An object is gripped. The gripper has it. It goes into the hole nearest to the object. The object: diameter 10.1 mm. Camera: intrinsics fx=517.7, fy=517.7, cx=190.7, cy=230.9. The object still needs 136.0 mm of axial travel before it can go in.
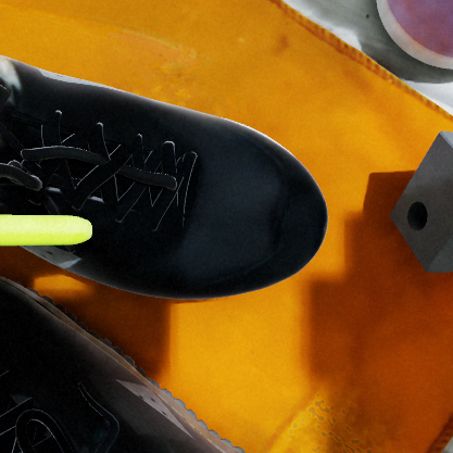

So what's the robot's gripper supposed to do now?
Swing the object's back end 17.3° farther from the camera, pivoting on its leading end. Move the object 7.5 mm up in the image and 3.3 mm farther from the camera. Then guide it straight in.
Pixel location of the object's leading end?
(89, 230)
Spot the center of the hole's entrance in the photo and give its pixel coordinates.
(417, 216)
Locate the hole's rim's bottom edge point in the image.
(416, 231)
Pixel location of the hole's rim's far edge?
(407, 216)
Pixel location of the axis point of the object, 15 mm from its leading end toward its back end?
(47, 230)
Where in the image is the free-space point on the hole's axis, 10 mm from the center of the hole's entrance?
(396, 215)
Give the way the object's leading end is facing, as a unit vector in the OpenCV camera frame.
[0.85, 0.01, 0.53]
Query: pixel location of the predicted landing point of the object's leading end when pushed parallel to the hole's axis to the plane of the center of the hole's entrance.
(422, 234)
